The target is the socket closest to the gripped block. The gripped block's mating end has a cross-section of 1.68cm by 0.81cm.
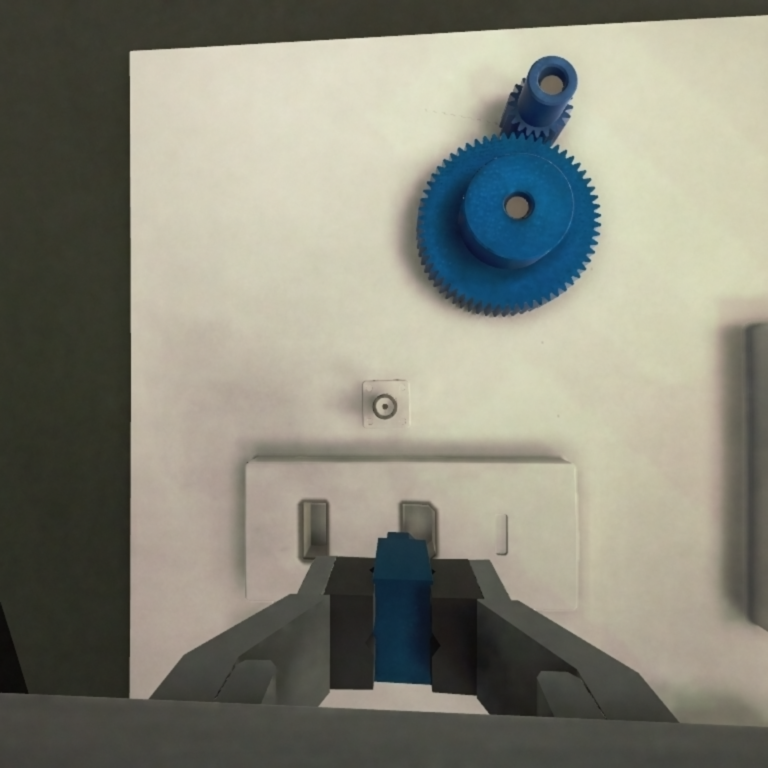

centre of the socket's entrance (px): (419, 533)
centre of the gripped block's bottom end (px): (401, 562)
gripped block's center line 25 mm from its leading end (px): (403, 629)
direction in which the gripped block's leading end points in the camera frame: [0.04, -0.02, 1.00]
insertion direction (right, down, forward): [0.05, 0.01, 1.00]
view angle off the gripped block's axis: 29 degrees
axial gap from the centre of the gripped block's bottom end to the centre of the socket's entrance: 26.5 mm
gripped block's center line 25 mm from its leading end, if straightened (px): (401, 626)
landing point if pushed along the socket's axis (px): (401, 523)
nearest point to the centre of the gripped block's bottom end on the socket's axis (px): (424, 574)
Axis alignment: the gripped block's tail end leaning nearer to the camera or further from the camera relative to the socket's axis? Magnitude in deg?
further, 1 degree
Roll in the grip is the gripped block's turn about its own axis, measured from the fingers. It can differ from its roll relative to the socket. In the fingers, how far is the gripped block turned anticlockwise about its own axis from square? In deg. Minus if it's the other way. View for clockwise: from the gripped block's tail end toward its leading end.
0
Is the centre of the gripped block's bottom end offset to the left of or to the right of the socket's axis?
left
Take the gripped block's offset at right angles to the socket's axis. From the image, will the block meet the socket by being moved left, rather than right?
No
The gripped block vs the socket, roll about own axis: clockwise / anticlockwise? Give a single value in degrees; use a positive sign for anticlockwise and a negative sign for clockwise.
-1
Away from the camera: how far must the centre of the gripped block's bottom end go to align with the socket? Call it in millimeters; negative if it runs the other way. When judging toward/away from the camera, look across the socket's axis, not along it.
3.6
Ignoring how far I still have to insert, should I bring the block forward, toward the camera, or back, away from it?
I should bring it back.
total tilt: 2 degrees
